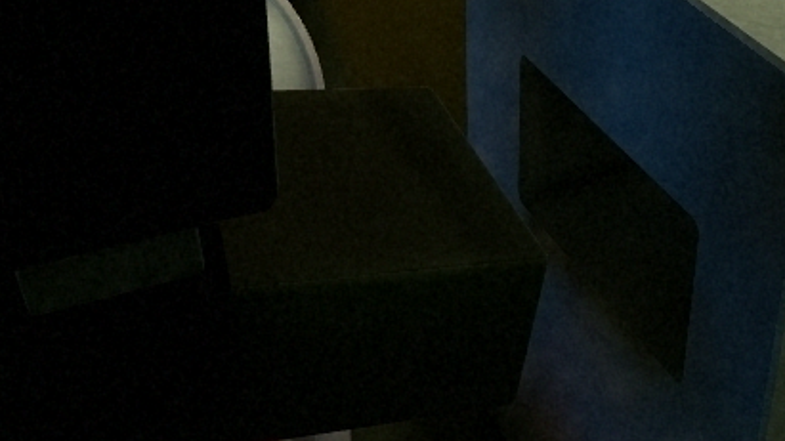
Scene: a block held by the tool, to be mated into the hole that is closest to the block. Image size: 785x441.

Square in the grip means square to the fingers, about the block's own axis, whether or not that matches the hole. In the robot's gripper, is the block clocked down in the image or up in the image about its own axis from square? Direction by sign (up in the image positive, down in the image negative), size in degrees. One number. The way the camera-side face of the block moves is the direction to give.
1

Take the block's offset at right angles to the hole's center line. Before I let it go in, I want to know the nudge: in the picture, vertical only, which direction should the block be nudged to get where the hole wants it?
Down

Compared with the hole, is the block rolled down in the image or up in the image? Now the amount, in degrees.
0°

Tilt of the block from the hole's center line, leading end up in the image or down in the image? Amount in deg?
11° down

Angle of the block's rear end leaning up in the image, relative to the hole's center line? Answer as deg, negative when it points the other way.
11

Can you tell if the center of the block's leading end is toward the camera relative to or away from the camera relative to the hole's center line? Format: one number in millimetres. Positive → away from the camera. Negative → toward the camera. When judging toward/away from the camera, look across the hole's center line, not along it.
5.0

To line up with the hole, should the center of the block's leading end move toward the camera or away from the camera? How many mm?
5.0 mm toward

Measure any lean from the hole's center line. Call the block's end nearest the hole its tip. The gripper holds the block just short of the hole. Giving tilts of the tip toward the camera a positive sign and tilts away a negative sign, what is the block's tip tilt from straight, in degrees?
-3°

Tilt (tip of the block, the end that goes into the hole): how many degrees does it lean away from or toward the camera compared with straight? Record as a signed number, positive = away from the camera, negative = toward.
3°

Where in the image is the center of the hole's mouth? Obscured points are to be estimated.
[596, 210]

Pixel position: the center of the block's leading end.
[473, 234]

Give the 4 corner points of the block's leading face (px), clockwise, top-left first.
[433, 82], [554, 256], [518, 408], [410, 217]

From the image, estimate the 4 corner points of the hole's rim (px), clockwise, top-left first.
[520, 51], [700, 224], [681, 388], [518, 199]

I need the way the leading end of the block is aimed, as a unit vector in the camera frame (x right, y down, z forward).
[0.89, -0.04, 0.45]

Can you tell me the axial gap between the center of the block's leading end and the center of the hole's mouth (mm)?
17.9

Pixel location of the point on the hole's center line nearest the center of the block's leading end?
[487, 243]

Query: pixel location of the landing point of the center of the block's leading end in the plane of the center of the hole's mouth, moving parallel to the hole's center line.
[579, 202]

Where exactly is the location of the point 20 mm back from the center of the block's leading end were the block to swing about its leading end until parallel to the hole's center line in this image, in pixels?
[343, 273]

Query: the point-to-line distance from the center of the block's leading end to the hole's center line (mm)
5.3
